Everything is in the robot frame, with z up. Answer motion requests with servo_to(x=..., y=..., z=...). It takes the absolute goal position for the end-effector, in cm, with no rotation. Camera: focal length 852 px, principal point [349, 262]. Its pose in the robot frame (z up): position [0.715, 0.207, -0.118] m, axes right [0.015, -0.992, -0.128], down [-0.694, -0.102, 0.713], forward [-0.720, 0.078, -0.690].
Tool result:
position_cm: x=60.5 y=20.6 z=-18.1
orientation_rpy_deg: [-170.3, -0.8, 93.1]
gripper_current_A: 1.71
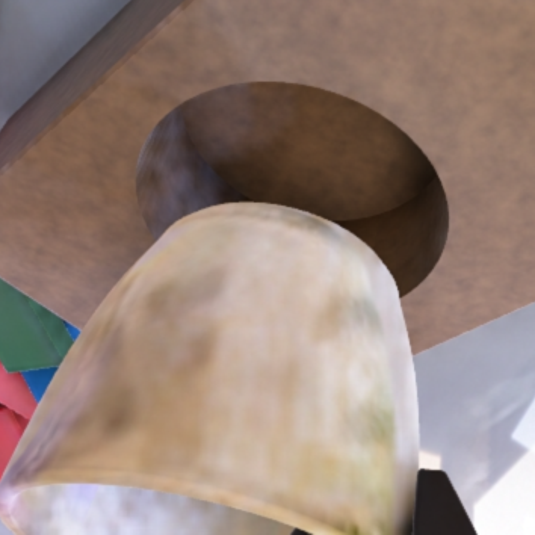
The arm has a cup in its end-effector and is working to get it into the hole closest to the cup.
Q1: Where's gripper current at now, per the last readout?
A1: 1.71 A
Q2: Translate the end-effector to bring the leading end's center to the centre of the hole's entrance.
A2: servo_to(x=60.2, y=20.7, z=-19.7)
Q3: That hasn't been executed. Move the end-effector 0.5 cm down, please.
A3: servo_to(x=60.5, y=20.6, z=-18.6)
